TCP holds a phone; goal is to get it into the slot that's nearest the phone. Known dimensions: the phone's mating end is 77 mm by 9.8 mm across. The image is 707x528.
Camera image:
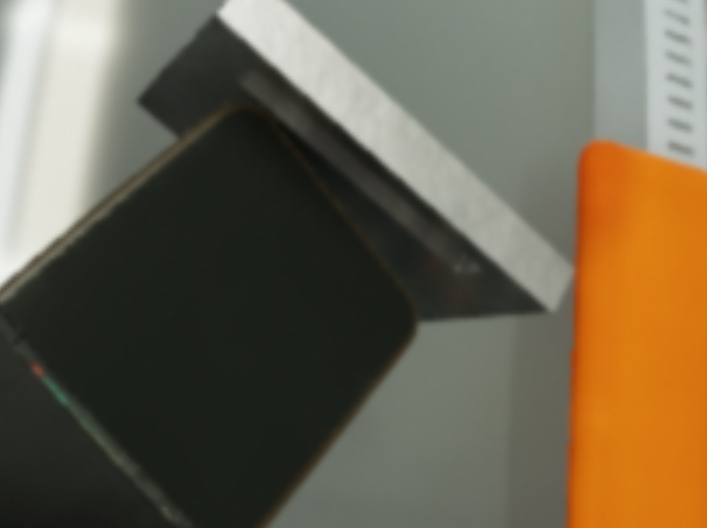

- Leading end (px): (334, 210)
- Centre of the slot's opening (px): (362, 177)
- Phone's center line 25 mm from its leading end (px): (275, 269)
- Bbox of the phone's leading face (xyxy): [244, 100, 422, 311]
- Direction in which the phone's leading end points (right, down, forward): [0.51, -0.55, 0.66]
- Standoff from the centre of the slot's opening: 6.9 mm
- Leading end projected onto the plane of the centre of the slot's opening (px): (347, 190)

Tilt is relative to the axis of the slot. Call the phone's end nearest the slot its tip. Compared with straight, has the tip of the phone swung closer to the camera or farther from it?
farther

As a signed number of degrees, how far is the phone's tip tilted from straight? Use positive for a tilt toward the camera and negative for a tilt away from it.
-15°

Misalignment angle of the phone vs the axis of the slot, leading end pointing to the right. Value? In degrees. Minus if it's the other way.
8

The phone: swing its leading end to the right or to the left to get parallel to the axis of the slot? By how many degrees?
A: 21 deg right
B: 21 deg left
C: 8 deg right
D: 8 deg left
D

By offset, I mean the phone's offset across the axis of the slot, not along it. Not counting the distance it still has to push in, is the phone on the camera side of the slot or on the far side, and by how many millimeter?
On the far side, 11.4 mm.

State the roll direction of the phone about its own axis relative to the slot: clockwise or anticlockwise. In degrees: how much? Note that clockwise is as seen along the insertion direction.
1 deg clockwise
